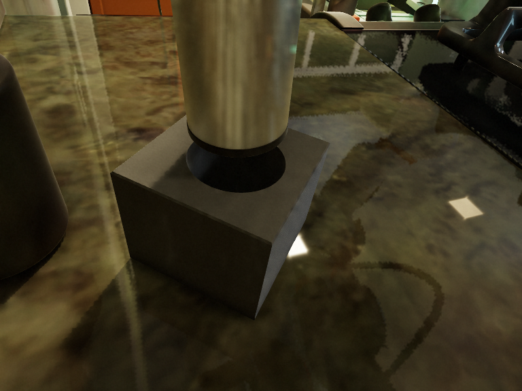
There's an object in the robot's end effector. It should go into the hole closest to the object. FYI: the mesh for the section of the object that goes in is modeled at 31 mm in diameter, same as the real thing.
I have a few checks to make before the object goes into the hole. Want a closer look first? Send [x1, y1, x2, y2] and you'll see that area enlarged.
[100, 0, 420, 320]
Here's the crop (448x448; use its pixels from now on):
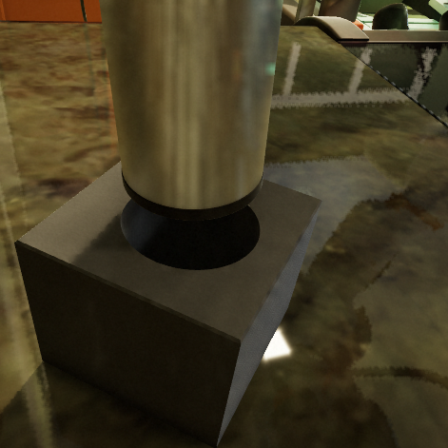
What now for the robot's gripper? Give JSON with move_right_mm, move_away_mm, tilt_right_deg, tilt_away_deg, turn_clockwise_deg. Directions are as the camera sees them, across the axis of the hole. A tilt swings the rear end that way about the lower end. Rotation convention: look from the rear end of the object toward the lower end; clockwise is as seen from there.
{"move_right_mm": 0.6, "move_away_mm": -2.0, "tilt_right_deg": 5, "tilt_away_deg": 3, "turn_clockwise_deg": 0}
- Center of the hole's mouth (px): [191, 221]
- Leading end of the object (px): [193, 175]
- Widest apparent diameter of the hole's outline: 140 px
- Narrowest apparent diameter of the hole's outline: 87 px
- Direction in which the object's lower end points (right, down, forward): [-0.04, 0.68, 0.73]
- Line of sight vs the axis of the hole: 51.7°
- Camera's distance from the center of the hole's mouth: 11.5 cm
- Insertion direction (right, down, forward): [-0.12, 0.71, 0.69]
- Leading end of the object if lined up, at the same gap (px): [195, 181]
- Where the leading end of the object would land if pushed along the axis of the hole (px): [189, 216]
